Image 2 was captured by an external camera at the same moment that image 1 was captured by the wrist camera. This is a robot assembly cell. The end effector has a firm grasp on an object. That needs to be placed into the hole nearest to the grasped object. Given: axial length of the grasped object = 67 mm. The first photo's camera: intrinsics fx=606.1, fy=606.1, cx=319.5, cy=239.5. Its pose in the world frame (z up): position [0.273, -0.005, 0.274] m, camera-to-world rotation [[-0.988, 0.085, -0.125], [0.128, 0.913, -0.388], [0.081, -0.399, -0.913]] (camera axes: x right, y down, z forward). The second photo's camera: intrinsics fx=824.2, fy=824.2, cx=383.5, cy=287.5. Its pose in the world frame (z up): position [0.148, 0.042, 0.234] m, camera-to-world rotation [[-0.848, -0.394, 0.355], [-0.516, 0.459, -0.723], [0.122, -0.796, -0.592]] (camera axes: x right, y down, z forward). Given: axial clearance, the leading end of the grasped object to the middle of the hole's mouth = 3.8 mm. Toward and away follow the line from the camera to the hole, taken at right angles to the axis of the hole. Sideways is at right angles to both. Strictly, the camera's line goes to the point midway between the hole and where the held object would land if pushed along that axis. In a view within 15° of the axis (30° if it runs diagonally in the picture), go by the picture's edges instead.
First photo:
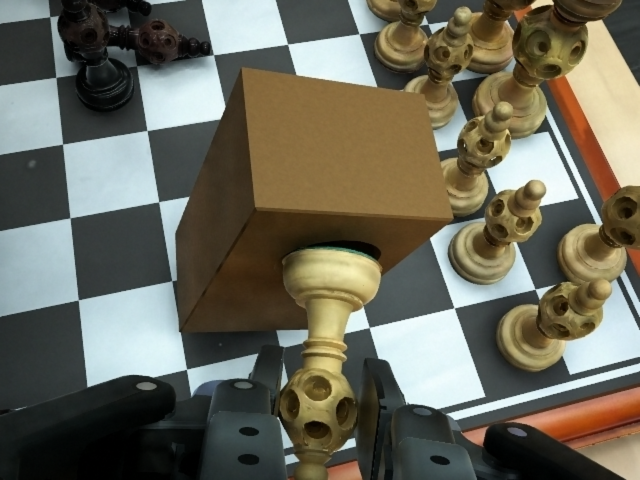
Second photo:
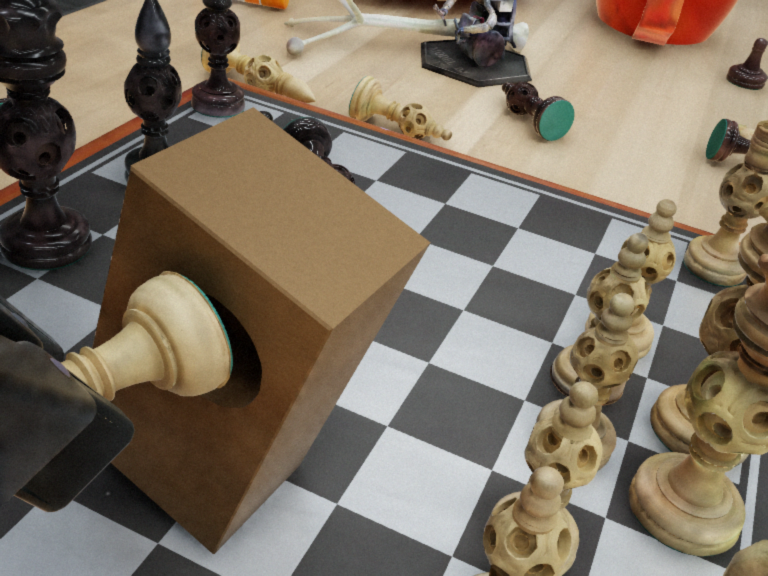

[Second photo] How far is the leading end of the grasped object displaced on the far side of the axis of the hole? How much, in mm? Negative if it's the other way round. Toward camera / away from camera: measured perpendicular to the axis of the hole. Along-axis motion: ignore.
-7.0

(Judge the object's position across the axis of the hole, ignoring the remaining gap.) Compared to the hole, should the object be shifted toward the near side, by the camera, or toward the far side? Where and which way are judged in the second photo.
Toward the far side, 7.0 mm.

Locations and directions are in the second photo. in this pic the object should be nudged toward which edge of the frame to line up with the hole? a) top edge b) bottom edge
b

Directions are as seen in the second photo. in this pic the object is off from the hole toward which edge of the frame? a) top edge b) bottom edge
a

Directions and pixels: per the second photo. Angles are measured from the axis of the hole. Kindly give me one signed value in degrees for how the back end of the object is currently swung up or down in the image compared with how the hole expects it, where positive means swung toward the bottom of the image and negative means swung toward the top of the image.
-9°

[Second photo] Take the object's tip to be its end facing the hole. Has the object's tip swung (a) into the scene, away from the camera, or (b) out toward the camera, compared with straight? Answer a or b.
b

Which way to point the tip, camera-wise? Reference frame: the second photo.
Away from the camera.

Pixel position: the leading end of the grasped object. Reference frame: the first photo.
(332, 263)

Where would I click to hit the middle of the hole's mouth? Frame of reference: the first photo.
(328, 262)

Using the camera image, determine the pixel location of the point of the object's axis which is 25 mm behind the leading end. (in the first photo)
(325, 347)

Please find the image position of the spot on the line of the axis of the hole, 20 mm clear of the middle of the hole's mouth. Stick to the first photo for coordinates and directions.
(337, 324)

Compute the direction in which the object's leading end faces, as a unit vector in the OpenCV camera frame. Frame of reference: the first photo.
[0.09, -0.92, 0.38]

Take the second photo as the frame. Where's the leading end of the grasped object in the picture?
(195, 328)

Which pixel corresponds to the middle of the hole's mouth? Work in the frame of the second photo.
(206, 349)

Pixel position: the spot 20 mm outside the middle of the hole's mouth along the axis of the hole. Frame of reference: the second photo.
(146, 395)

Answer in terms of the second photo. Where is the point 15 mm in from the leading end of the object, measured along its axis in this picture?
(138, 357)

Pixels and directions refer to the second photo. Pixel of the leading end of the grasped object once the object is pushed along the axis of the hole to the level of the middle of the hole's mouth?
(206, 320)

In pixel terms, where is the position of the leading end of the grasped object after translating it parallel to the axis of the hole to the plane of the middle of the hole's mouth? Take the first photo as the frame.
(330, 251)

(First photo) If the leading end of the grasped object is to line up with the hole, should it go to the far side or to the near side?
far side

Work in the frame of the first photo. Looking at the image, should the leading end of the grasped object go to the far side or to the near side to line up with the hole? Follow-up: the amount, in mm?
far side, 8.7 mm
